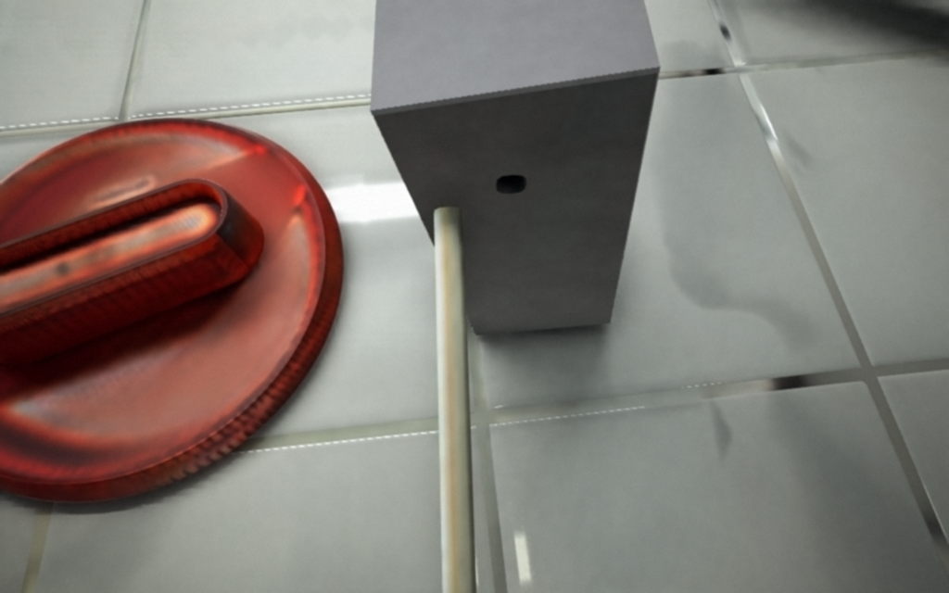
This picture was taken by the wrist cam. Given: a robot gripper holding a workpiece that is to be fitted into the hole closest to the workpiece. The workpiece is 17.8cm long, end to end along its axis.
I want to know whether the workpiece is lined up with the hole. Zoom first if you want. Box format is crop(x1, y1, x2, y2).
crop(260, 90, 610, 440)
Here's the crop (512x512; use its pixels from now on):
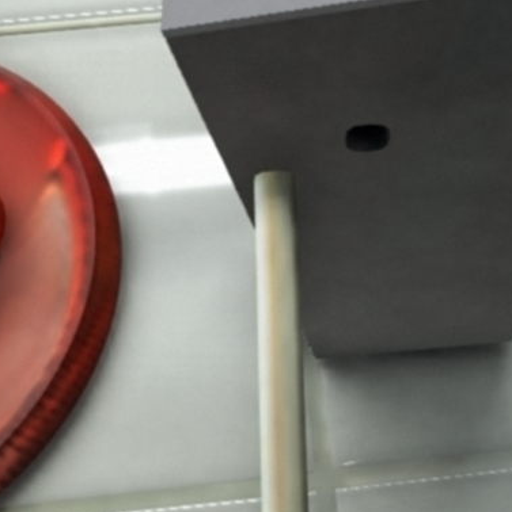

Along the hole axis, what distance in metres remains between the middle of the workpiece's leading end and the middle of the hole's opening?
0.008 m

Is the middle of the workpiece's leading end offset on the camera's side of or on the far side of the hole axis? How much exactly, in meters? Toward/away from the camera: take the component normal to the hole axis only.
camera's side, 0.004 m

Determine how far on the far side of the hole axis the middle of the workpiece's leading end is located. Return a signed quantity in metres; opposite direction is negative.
-0.004

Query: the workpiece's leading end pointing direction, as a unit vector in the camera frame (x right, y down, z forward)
[-0.04, -0.94, 0.35]

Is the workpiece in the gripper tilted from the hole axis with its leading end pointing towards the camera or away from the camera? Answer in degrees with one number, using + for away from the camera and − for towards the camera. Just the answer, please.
-4

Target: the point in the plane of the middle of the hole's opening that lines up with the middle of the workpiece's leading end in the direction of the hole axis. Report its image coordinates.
(274, 120)

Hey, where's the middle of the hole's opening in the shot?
(367, 138)

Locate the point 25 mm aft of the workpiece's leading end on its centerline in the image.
(282, 422)

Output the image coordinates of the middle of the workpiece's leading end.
(275, 181)

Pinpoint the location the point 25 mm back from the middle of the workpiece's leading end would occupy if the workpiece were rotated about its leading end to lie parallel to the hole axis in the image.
(280, 417)

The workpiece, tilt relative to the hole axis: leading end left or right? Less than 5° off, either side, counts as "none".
none

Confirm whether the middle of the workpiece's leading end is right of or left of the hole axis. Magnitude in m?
left, 0.010 m

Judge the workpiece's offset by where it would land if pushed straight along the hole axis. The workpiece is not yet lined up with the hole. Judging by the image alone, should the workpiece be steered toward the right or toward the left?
Toward the right
